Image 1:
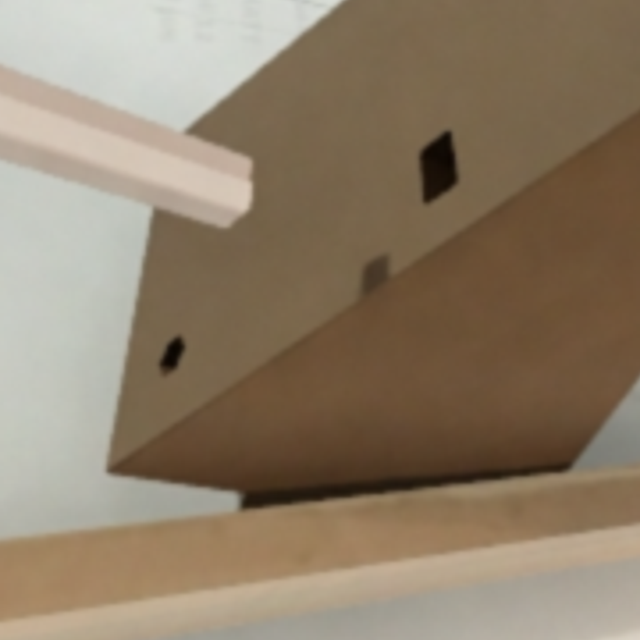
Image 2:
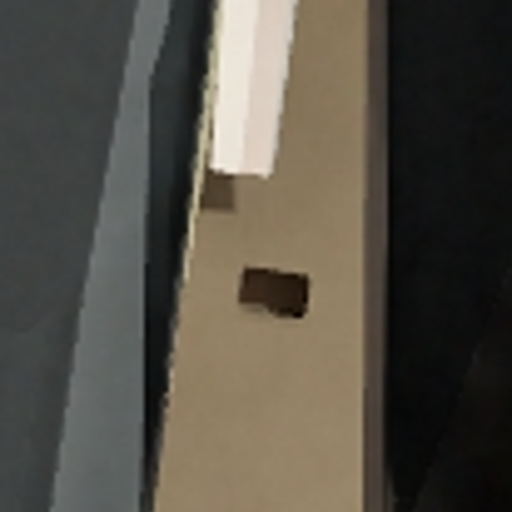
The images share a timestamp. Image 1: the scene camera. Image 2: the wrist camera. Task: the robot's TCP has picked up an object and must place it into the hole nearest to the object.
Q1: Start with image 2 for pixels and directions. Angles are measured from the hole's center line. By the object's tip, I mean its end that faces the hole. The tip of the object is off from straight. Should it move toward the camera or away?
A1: away
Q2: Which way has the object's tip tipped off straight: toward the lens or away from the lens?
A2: Toward the lens, by 3°.
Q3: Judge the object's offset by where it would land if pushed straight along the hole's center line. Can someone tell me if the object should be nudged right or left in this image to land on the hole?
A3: It should be nudged right.
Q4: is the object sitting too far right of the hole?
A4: no
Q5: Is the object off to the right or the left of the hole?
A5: It's off to the left.
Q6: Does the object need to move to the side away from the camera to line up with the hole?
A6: No
